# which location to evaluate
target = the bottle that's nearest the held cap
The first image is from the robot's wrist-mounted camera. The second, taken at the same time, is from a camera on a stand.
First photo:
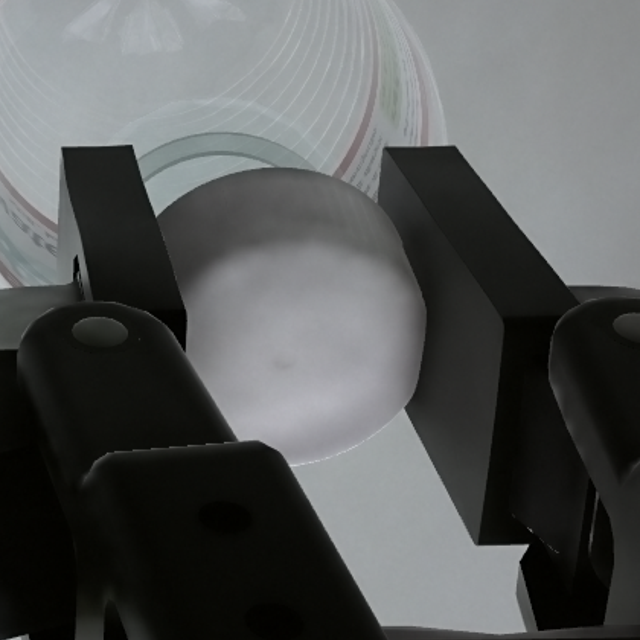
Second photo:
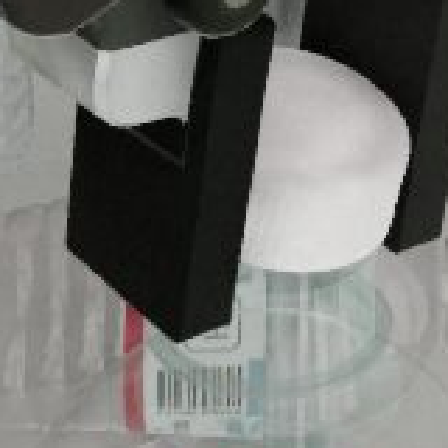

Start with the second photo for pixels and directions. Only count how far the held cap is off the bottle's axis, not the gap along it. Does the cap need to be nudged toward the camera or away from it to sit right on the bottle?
Toward it
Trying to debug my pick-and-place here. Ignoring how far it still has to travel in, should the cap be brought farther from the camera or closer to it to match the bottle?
Closer
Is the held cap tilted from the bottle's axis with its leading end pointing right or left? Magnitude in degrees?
11 degrees left
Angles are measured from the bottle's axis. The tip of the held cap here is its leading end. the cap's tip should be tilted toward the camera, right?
yes
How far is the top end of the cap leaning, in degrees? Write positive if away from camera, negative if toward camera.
-8°
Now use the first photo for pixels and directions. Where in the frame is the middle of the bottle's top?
(219, 263)
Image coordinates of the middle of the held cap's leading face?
(264, 289)
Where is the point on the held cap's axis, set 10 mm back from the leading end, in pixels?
(283, 352)
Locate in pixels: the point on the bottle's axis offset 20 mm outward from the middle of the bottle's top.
(240, 340)
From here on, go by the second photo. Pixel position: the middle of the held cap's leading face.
(274, 190)
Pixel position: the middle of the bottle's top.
(270, 317)
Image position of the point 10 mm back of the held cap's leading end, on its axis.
(293, 121)
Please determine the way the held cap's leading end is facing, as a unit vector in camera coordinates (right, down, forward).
[-0.28, 0.79, 0.54]
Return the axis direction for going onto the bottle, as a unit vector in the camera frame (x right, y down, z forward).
[-0.08, 0.88, 0.46]
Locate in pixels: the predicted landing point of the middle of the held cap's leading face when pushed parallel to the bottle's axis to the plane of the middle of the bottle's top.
(271, 297)
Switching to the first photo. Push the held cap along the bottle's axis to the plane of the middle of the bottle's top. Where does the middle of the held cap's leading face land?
(246, 236)
